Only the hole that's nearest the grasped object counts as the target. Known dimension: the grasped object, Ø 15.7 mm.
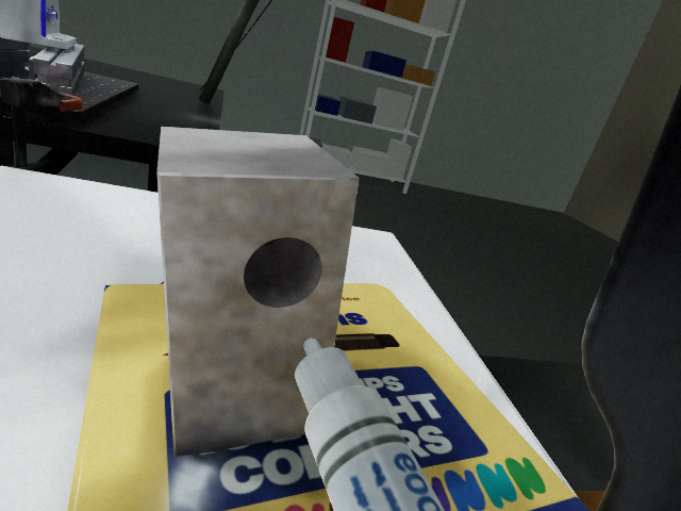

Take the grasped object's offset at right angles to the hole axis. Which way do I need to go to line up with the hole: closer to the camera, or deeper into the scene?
Closer to the camera.
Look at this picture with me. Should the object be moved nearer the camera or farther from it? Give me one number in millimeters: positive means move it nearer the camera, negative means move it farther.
+3.3 mm
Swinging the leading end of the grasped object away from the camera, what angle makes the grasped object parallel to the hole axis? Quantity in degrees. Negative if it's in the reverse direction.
9.4
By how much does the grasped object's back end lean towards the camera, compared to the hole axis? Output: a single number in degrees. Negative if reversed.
-9.4
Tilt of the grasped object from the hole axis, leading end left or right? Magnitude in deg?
left, 0.7 degrees
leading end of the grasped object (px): [308, 340]
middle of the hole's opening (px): [284, 273]
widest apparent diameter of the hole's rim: 80 px
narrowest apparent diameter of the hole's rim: 68 px
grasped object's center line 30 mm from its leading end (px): [366, 464]
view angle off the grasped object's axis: 50.7 degrees
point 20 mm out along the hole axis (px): [303, 315]
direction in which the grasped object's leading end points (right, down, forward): [-0.38, -0.56, 0.73]
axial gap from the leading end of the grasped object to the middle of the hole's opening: 0.0247 m
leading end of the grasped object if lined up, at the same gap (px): [308, 327]
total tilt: 9.5 degrees
